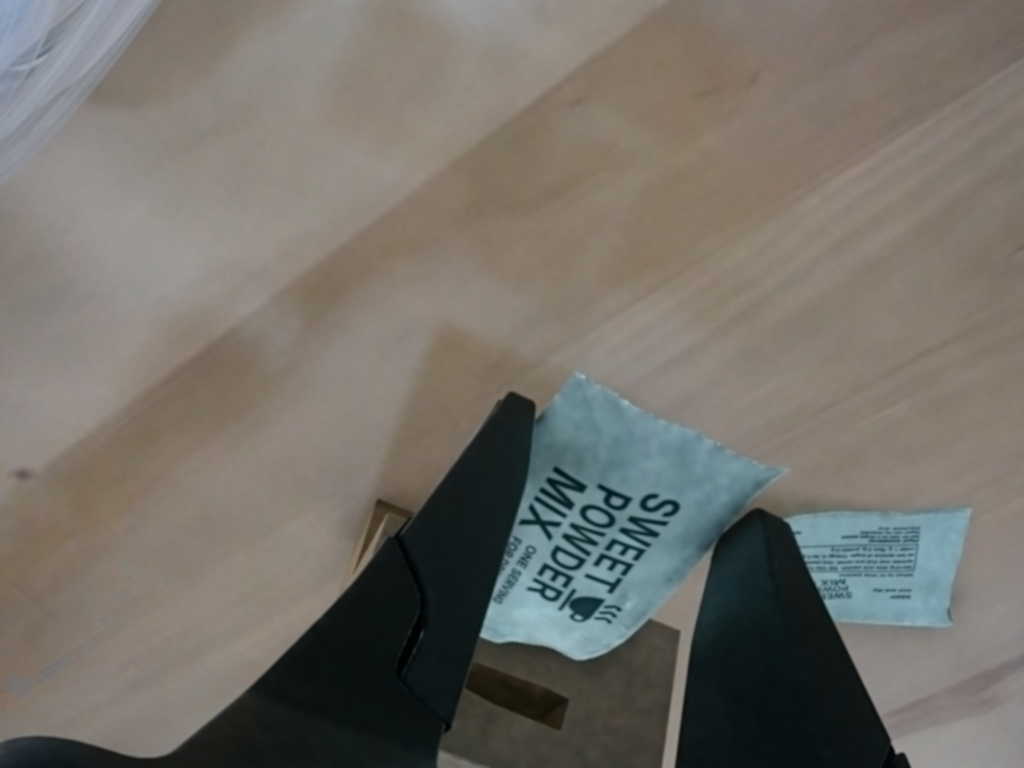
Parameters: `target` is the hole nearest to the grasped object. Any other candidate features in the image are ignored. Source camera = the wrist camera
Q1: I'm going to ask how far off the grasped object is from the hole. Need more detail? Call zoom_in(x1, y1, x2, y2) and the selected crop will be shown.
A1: zoom_in(220, 188, 800, 768)
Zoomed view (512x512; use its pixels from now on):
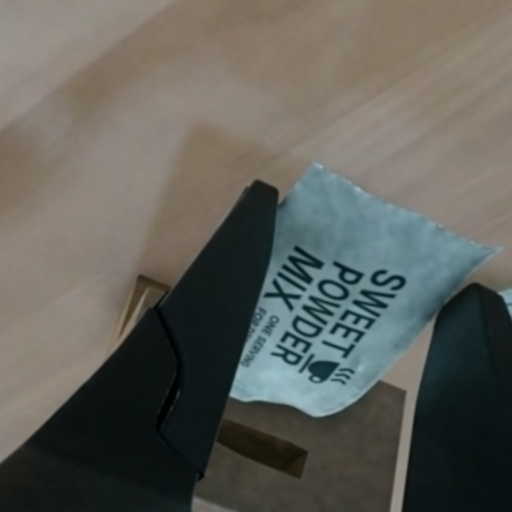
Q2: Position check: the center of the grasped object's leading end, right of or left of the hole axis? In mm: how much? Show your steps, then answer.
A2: Leading end at (236, 391), hole at (229, 434)
Gap along the axis ≈ 15.9 mm
Pushed straight in, it lands at (211, 416)
Its miss has a component of 19.2 px left
Scale that way ≈ 4.75 px/mm
Offset = 19.2 / 4.75 = 4.0 mm
Answer: left, 4.0 mm
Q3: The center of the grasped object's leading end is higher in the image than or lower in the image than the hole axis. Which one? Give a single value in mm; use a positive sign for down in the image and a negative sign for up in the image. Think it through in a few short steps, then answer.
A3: Leading end at (236, 391), hole at (229, 434)
Gap along the axis ≈ 15.9 mm
Pushed straight in, it lands at (211, 416)
Its miss has a component of 15.1 px up in the image
Scale that way ≈ 4.94 px/mm
Offset = 15.1 / 4.94 = 3.1 mm
Answer: -3.1
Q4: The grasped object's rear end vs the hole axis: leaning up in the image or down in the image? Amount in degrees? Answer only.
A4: up, 7°
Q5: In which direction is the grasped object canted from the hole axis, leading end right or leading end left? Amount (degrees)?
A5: left, 6°
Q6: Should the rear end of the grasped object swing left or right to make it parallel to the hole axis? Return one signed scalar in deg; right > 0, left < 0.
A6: -6
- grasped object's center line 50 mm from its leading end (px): (377, 247)
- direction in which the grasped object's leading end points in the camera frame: [-0.43, 0.60, 0.67]
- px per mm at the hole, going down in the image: 5.0
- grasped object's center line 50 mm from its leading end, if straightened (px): (348, 276)
